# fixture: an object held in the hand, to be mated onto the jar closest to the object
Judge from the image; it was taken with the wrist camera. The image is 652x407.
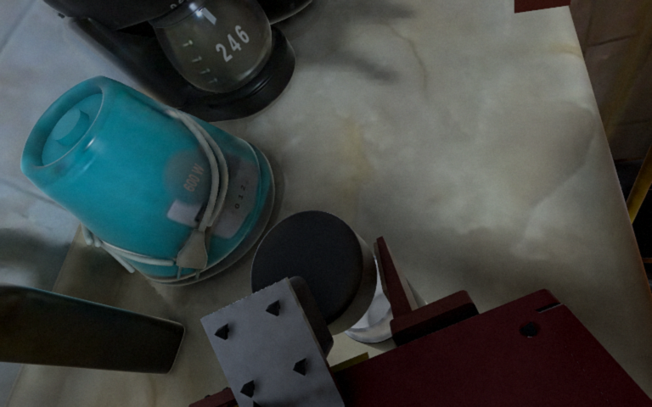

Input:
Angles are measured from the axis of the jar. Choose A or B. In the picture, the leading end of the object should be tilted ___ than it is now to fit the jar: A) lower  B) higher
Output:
A
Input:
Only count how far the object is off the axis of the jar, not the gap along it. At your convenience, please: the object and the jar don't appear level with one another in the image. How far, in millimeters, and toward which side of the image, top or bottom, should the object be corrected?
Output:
Toward the top, 2.4 mm
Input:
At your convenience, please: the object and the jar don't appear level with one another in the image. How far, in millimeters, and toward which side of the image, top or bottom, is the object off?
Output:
Toward the bottom, 2.4 mm
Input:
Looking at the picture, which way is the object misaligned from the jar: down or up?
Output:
Down
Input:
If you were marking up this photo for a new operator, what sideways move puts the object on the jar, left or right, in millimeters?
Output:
Right, 4.3 mm
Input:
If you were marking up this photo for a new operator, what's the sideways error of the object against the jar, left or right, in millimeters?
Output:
Left, 4.3 mm
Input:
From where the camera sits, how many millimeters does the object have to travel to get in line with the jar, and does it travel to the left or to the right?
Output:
4.3 mm, to the right
